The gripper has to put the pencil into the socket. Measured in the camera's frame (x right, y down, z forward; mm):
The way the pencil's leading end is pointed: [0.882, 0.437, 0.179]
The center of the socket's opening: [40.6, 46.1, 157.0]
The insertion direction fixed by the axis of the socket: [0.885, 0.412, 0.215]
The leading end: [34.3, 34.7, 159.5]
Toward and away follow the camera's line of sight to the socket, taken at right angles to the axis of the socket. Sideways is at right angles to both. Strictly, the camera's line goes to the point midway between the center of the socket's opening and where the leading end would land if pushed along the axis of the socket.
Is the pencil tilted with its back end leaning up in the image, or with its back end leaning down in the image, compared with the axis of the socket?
Up

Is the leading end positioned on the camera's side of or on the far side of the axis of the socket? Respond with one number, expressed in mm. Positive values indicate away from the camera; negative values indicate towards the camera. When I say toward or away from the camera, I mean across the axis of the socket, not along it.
3.6

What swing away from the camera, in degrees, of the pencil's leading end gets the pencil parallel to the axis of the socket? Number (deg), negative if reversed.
2

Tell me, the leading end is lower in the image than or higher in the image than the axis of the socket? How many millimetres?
Higher, 8.3 mm
